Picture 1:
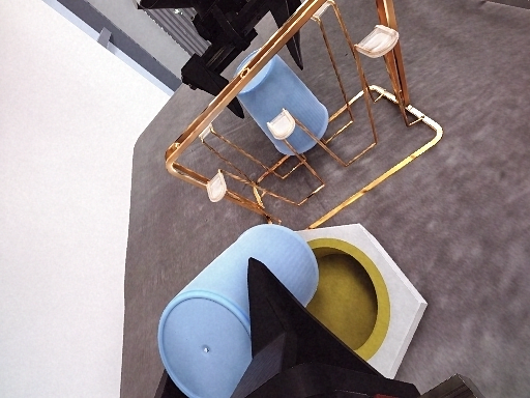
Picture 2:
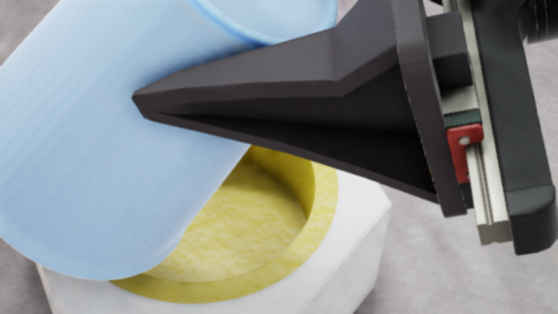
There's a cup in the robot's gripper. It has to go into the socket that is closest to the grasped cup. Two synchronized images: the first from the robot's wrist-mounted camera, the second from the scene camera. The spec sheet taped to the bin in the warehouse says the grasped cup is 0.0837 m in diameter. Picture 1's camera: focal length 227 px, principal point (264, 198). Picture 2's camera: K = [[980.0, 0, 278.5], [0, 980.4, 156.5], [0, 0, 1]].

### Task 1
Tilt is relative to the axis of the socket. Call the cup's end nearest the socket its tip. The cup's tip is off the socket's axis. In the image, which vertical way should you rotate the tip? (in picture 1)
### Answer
Down
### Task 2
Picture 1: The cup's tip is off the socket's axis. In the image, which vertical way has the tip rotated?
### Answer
Up
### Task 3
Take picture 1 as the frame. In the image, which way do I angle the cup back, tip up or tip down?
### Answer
Tip down
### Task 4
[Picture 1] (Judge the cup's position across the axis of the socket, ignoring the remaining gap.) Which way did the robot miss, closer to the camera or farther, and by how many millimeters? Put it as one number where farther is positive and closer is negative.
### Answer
+38 mm
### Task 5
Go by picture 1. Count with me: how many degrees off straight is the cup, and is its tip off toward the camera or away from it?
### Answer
21 degrees, away from the camera.
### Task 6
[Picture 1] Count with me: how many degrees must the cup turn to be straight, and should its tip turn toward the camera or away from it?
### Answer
21 degrees, toward the camera.
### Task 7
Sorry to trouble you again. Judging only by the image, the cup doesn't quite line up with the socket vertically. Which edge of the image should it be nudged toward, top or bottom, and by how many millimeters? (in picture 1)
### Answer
Bottom, 15 mm
